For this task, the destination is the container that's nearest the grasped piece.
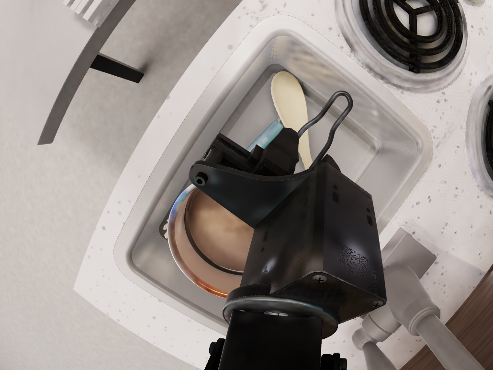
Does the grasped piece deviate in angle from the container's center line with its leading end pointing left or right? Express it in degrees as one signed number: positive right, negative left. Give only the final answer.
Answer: 1

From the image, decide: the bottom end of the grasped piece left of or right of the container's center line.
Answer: left

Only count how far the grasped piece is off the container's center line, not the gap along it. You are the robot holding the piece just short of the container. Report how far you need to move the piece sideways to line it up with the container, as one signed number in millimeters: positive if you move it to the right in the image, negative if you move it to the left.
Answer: +21 mm

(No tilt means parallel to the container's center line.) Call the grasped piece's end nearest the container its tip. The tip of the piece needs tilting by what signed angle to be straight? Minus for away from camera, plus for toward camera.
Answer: -5°

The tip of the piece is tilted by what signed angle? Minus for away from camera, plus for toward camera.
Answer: +5°

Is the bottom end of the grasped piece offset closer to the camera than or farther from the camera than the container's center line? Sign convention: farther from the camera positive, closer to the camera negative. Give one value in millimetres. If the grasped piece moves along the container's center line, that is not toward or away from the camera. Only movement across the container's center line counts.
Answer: 8

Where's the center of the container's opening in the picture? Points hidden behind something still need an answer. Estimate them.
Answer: (270, 209)

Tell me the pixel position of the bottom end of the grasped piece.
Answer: (242, 224)

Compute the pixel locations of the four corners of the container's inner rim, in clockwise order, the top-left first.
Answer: (280, 22), (428, 147), (268, 346), (121, 262)

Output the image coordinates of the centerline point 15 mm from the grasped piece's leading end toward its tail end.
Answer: (241, 233)

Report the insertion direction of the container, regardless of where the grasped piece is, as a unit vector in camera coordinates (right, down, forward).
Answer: [-0.12, -0.18, 0.98]

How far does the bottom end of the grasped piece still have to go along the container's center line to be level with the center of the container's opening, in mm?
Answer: Unclear at this size: about 0 to 18 mm. A closer look would settle it.

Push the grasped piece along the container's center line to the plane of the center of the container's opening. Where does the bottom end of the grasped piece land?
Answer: (243, 218)
